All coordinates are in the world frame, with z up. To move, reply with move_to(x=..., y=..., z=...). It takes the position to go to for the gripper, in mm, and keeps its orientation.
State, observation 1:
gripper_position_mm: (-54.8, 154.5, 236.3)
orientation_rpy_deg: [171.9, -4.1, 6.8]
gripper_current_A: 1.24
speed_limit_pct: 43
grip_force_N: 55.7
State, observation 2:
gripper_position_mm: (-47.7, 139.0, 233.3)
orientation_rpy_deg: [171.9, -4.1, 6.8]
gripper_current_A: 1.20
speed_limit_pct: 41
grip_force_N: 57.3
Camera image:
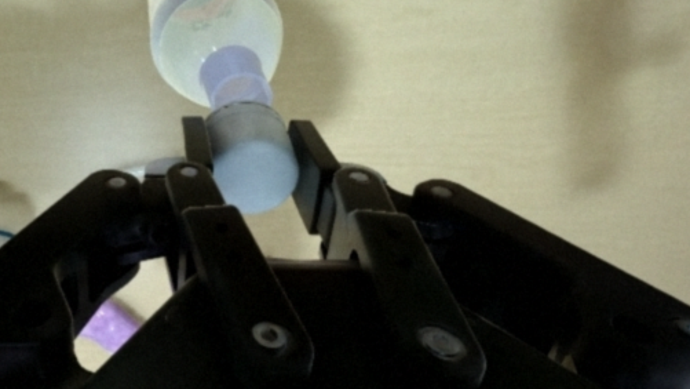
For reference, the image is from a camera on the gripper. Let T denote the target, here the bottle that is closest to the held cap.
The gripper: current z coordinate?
233.3
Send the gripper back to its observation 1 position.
move_to(x=-54.8, y=154.5, z=236.3)
